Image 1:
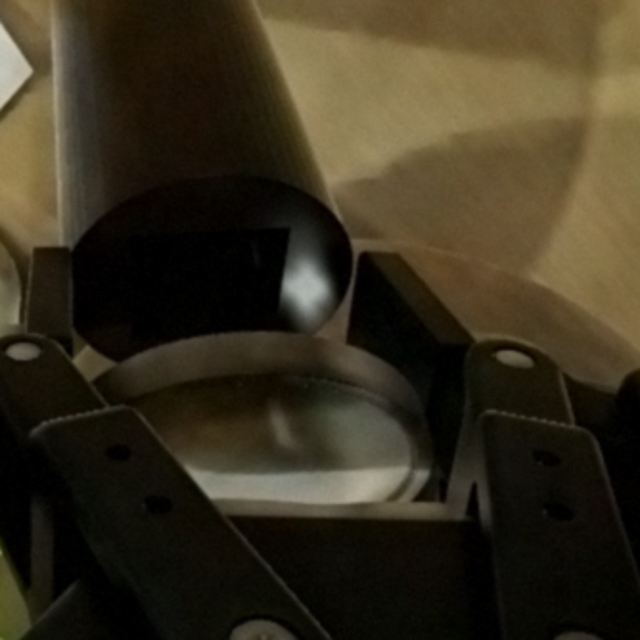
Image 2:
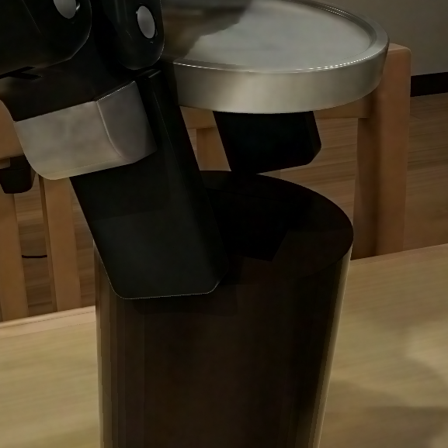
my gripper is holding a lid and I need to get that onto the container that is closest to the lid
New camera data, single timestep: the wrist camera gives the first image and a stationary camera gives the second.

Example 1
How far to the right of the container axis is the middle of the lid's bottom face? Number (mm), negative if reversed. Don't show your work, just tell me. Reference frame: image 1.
0

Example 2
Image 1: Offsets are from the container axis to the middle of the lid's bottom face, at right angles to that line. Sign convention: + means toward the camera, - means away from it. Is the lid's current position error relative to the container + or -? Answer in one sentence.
The error is +.

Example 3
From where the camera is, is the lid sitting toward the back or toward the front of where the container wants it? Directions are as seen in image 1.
front

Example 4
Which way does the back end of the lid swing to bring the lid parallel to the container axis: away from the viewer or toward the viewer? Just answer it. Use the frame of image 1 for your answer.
Toward

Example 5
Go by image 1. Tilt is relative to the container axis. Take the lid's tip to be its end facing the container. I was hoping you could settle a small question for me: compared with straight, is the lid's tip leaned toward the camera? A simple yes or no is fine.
Yes
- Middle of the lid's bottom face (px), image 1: [236, 438]
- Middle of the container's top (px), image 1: [206, 287]
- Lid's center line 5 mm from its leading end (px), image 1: [240, 467]
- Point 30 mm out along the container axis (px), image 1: [233, 421]
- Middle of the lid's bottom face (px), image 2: [227, 57]
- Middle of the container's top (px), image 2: [221, 218]
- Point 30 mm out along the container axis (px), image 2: [230, 77]
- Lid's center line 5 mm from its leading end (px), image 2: [230, 31]
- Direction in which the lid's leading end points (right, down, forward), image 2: [-0.04, 0.84, 0.54]
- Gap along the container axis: 34 mm
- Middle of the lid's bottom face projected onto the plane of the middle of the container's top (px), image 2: [217, 218]
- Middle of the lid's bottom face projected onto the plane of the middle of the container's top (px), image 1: [204, 284]
